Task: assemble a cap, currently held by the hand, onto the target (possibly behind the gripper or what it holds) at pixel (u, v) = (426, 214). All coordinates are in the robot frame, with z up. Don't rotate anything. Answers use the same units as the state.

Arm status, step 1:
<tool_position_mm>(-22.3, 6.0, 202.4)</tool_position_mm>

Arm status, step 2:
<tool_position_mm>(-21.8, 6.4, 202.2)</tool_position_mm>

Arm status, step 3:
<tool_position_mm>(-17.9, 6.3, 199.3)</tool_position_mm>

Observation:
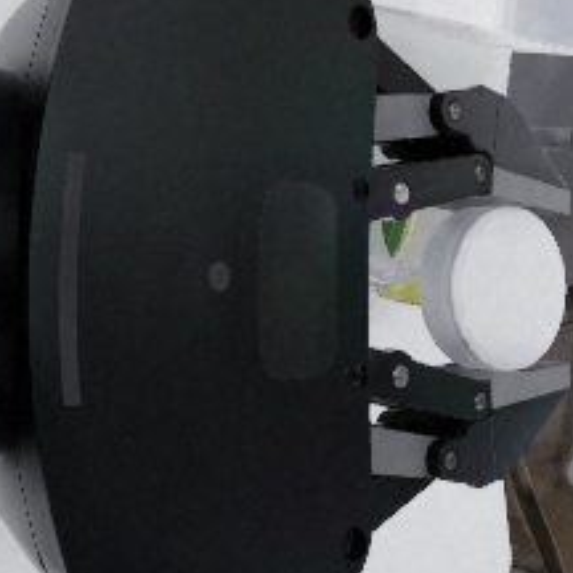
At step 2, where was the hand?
(-21.8, 6.4, 202.2)

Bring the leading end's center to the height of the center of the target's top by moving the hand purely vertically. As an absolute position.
(-17.9, 6.3, 180.9)

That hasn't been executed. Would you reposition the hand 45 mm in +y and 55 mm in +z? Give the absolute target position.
(-17.9, 51.3, 254.3)
